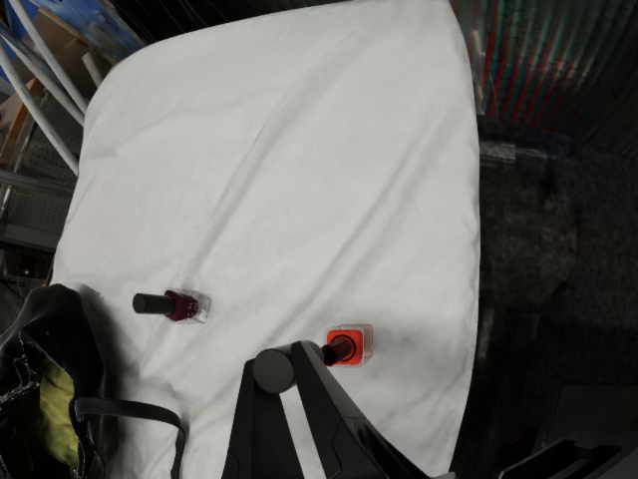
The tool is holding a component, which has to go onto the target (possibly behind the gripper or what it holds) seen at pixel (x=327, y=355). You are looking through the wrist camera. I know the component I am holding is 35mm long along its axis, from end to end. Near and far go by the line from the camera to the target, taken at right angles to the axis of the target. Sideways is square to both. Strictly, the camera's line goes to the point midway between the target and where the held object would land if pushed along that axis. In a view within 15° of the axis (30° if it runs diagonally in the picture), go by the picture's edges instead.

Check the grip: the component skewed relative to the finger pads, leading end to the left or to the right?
right
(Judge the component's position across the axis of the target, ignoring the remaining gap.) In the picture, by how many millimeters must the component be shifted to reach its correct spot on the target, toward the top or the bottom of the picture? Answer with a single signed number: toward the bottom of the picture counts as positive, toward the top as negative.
+3.6 mm
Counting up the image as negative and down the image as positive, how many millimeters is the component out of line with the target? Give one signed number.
-3.6 mm
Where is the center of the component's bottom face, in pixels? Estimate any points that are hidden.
(306, 357)
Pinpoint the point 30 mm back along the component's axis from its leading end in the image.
(277, 369)
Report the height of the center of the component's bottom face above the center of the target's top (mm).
33.1 mm
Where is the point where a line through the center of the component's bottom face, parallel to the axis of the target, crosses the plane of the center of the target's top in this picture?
(327, 348)
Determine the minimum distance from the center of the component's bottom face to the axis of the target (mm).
4.0 mm
